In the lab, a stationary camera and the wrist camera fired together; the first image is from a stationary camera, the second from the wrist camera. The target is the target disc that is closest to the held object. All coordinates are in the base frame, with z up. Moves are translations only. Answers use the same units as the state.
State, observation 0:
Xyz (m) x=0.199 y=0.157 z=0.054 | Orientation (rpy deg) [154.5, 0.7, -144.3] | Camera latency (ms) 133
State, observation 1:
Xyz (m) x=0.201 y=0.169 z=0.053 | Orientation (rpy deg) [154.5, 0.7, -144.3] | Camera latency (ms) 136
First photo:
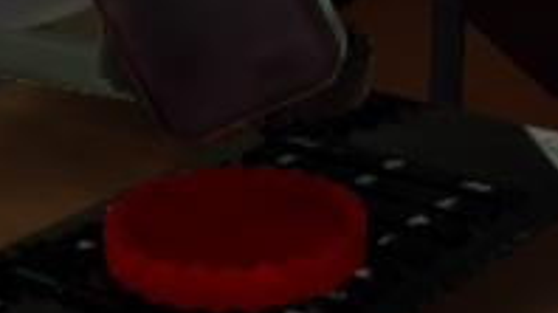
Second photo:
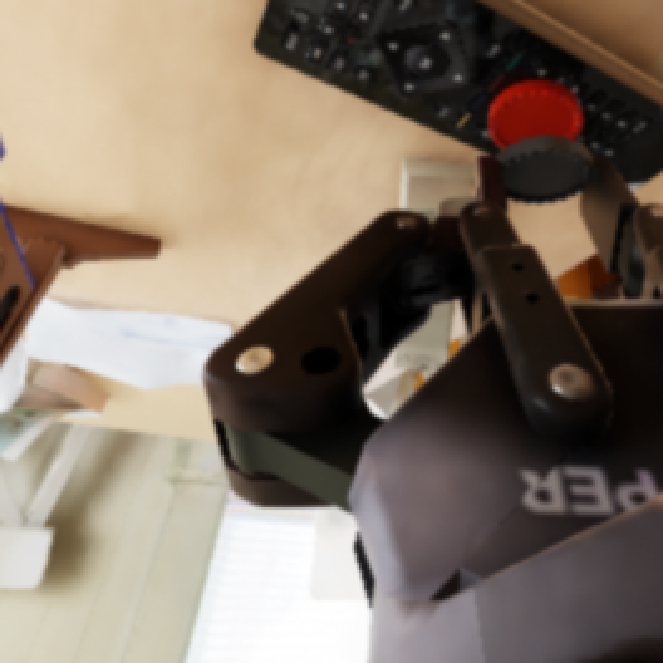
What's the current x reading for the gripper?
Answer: 0.201
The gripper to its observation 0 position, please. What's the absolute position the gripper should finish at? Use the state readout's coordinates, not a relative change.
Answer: x=0.199 y=0.157 z=0.054
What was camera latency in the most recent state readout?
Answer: 136 ms
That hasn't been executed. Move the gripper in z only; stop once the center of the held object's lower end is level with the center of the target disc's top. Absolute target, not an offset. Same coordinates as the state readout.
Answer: x=0.201 y=0.169 z=0.036
